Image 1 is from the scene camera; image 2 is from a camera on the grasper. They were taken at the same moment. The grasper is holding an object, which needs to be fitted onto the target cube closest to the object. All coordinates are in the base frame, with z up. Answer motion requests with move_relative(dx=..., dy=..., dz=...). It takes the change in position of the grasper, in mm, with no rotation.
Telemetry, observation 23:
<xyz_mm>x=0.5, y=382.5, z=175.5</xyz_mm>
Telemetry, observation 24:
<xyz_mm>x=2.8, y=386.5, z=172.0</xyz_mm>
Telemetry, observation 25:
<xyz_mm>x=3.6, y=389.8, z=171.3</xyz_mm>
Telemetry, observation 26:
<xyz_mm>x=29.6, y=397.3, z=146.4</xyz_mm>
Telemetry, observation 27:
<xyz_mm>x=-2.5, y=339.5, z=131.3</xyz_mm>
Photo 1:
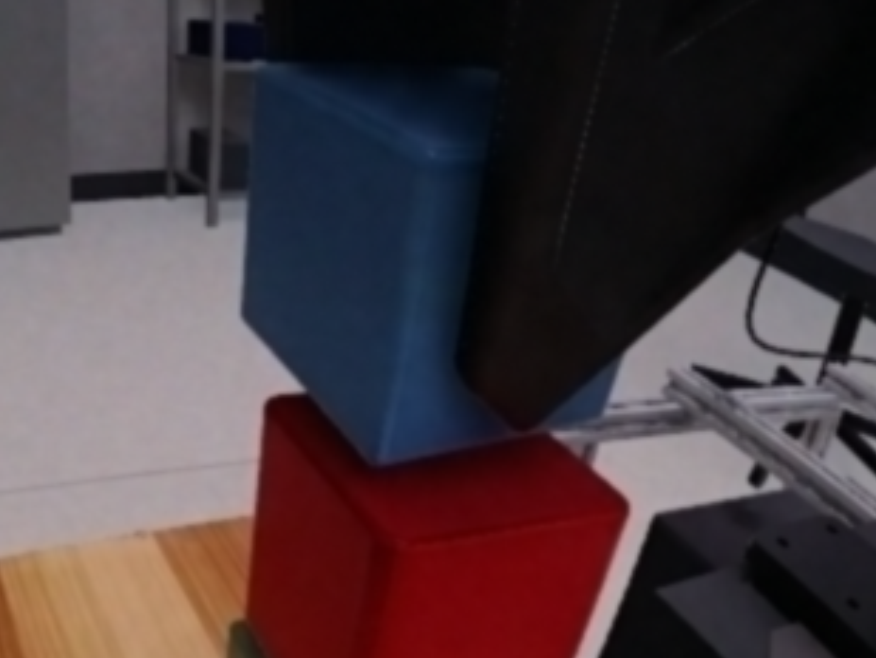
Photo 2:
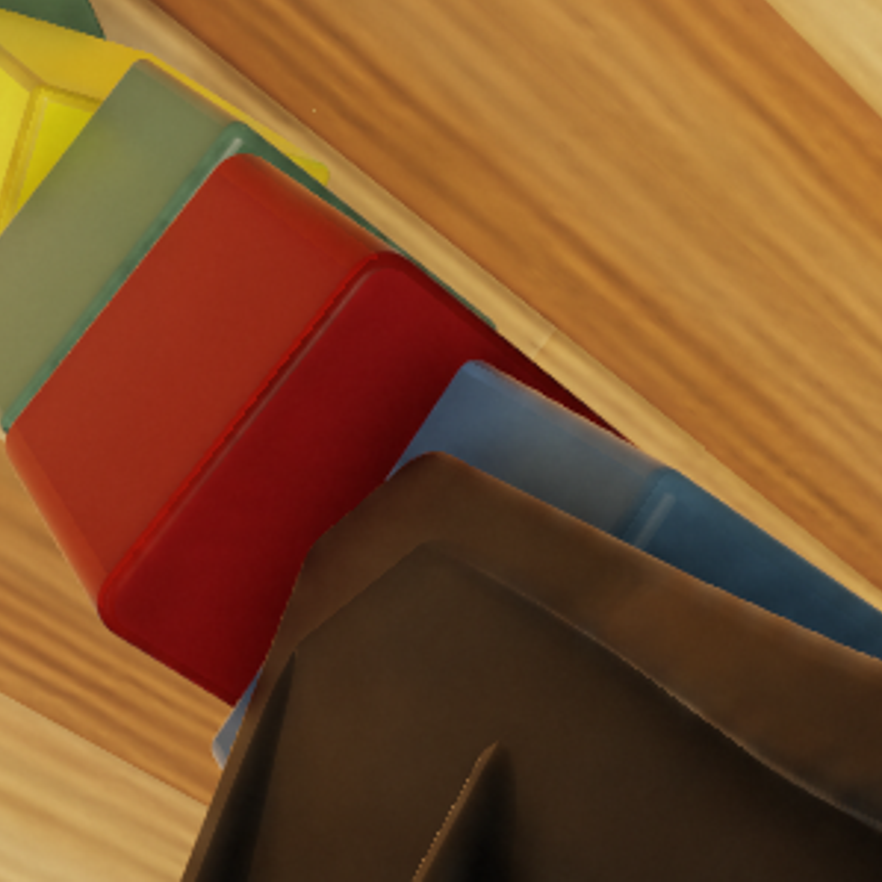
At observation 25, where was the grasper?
x=3.6, y=389.8, z=171.3
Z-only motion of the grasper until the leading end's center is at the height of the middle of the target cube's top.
move_relative(dx=0.0, dy=0.0, dz=-4.5)
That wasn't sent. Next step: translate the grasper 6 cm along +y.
move_relative(dx=0.0, dy=60.0, dz=0.0)
